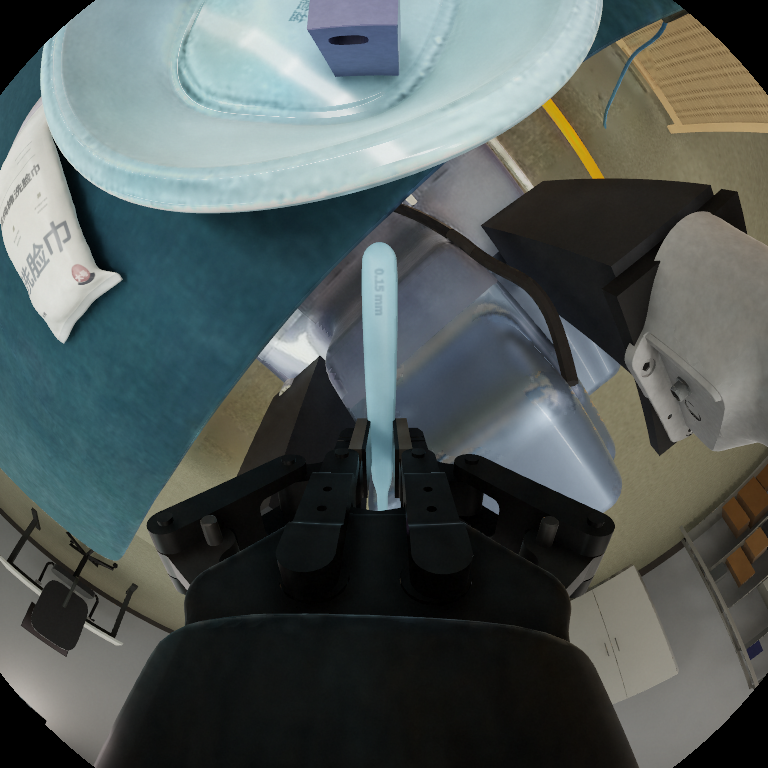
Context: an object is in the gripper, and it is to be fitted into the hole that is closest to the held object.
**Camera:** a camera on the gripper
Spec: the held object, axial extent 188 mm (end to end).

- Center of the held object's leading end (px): (379, 242)
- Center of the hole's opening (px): (348, 40)
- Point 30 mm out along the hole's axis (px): (345, 97)
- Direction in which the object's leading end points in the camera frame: [0.02, -0.96, -0.28]
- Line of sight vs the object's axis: 82°
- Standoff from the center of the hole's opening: 94.7 mm
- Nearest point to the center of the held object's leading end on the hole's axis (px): (342, 241)
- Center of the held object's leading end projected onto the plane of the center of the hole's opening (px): (386, 40)
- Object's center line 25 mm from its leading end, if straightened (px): (378, 297)
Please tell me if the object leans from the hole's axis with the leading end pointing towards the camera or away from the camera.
Away
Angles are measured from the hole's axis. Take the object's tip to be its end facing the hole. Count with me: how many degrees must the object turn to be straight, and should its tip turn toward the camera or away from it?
14 degrees, toward the camera.
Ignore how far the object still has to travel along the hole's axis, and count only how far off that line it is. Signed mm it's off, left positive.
-15.9 mm
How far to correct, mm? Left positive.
15.9 mm
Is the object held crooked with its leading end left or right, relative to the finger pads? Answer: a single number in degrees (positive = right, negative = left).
1
